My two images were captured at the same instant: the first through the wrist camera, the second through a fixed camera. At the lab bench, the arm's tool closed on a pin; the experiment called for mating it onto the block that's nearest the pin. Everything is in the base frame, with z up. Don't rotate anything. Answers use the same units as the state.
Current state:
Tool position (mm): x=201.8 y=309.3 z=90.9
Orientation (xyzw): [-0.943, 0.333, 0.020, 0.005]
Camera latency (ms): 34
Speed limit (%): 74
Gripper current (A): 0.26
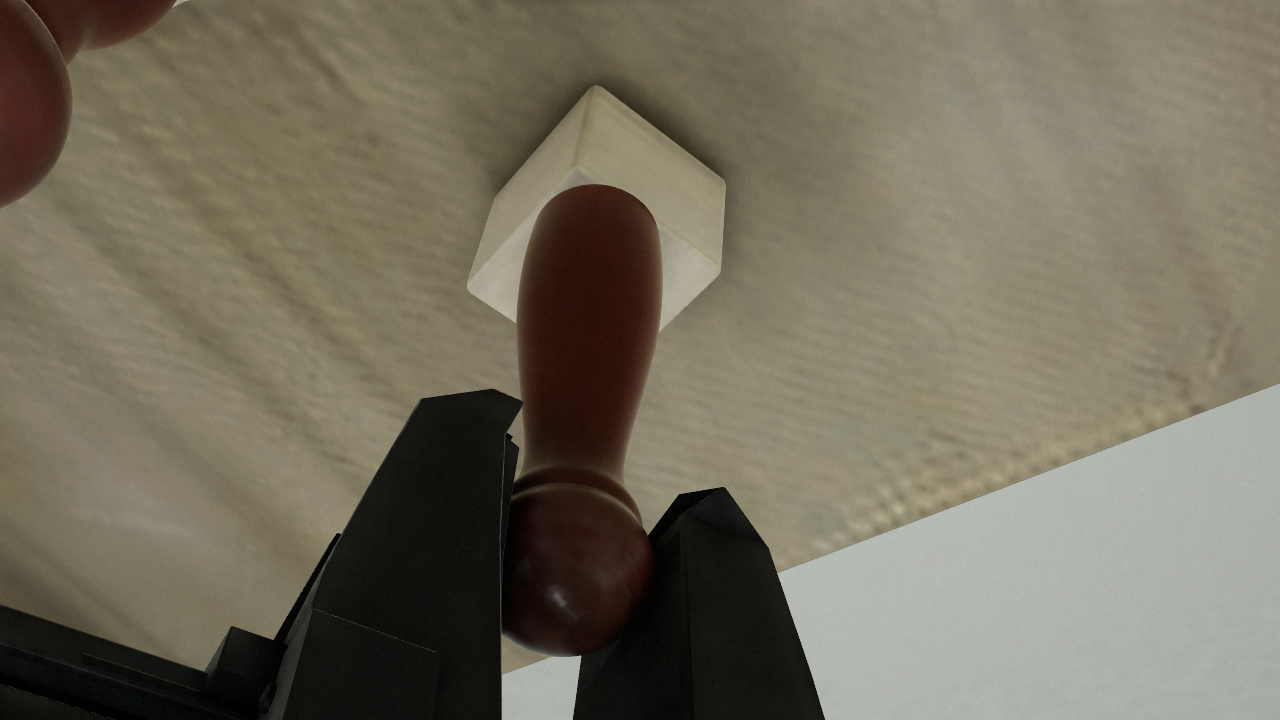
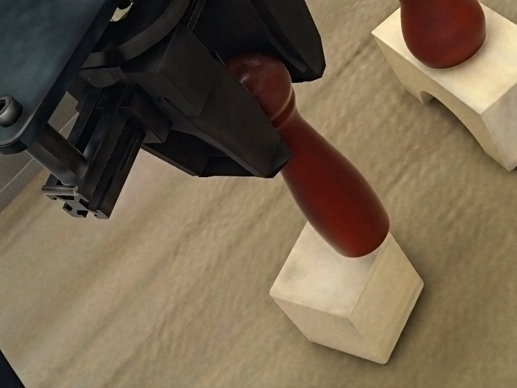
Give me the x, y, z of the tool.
x=201.8 y=309.3 z=90.9
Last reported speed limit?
74%
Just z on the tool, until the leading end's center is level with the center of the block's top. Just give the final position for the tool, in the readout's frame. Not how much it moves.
x=201.8 y=309.3 z=81.8
